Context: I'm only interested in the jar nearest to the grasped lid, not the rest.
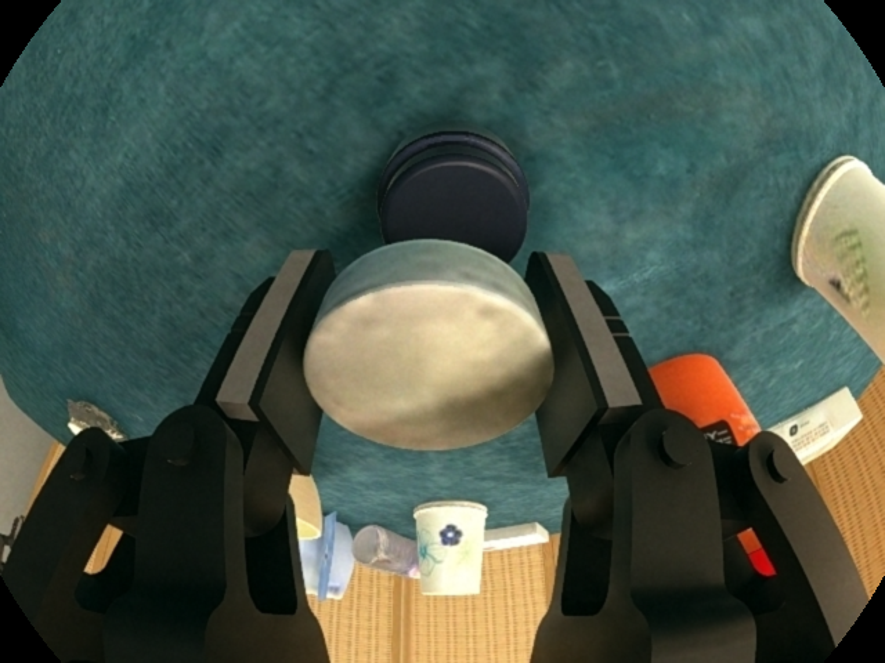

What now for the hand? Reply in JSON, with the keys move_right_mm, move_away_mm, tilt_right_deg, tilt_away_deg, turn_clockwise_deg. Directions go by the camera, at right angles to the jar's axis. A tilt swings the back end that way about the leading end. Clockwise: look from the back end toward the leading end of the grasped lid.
{"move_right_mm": 4.7, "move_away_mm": -8.1, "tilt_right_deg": -2, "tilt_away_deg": 3, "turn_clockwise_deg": 0}
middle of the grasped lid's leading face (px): (429, 337)
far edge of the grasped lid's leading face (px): (430, 403)
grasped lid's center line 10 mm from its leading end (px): (428, 379)
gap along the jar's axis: 26.4 mm
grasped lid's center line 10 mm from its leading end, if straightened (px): (426, 381)
